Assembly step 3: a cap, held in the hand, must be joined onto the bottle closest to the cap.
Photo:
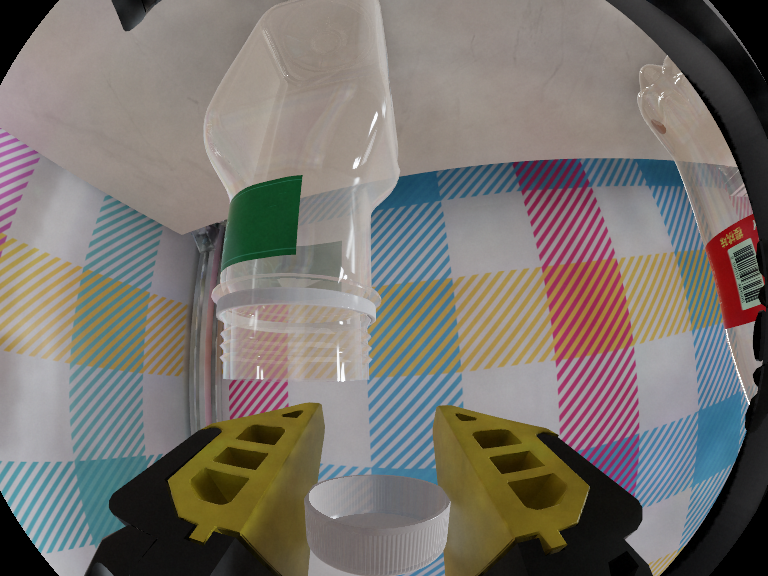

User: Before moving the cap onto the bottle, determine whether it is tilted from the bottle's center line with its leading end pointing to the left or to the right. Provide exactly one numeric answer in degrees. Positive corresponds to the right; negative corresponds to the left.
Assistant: +4
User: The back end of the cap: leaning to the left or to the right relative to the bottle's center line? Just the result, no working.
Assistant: Left
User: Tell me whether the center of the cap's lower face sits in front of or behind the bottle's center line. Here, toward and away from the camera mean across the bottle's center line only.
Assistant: Behind
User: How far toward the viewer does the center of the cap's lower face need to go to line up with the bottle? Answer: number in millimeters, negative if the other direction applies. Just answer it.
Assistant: +8.0
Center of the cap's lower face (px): x=377, y=496
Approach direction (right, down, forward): [-0.05, -0.96, 0.28]
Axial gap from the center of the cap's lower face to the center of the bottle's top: 34.4 mm
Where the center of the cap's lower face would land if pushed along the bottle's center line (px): x=371, y=378
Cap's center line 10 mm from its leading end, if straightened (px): x=379, y=525
